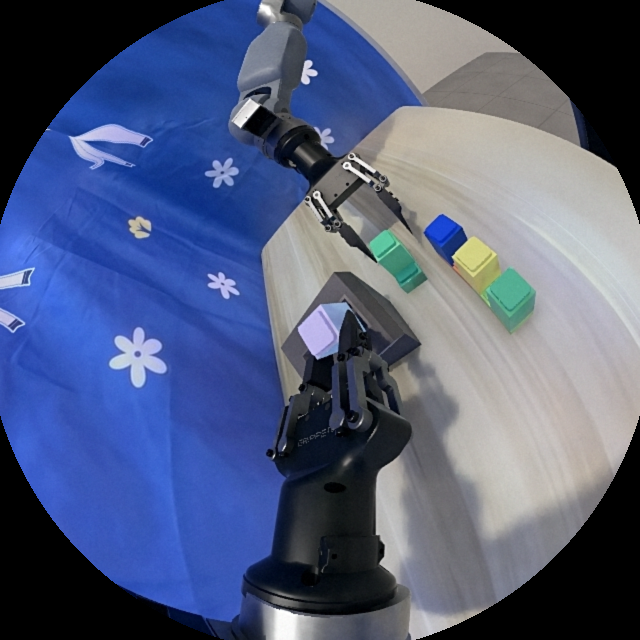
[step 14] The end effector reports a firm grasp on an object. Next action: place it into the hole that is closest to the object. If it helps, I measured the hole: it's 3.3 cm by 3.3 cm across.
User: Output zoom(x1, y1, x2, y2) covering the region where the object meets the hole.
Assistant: zoom(290, 270, 400, 380)
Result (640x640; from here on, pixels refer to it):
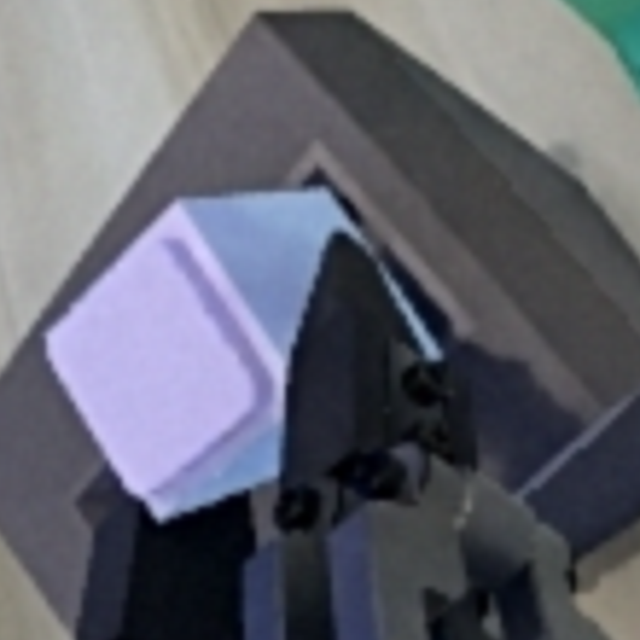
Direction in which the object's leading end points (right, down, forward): [0.61, -0.10, 0.79]
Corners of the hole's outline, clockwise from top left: [318, 163], [454, 323], [328, 451], [208, 299]
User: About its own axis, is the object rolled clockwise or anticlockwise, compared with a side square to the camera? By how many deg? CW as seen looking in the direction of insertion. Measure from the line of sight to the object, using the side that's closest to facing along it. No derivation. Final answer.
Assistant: Anticlockwise, 23°
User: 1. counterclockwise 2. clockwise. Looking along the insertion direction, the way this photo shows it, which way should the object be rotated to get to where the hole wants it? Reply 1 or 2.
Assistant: 1
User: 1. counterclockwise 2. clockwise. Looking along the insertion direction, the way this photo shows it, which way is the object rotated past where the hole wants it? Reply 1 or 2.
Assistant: 2
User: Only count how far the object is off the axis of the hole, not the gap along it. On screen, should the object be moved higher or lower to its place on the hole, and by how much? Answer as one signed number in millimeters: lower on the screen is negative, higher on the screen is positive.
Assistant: +2.4 mm
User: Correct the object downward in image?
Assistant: No
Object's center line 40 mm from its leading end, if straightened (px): [147, 389]
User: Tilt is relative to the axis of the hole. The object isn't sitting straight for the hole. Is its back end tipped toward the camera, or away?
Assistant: Toward
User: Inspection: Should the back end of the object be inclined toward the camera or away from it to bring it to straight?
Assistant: The back end should be inclined 4° away from the camera.
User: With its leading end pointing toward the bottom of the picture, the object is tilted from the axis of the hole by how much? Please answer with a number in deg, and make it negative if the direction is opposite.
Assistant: 3
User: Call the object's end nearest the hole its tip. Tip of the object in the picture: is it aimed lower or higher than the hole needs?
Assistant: lower
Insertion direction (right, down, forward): [0.64, -0.17, 0.75]
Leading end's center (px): [316, 330]
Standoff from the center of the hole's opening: 3.6 mm
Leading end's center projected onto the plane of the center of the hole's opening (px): [328, 325]
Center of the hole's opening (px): [324, 310]
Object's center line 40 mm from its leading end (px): [158, 368]
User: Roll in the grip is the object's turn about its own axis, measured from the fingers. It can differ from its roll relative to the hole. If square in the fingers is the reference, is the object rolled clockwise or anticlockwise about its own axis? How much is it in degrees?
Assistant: Clockwise, 1°
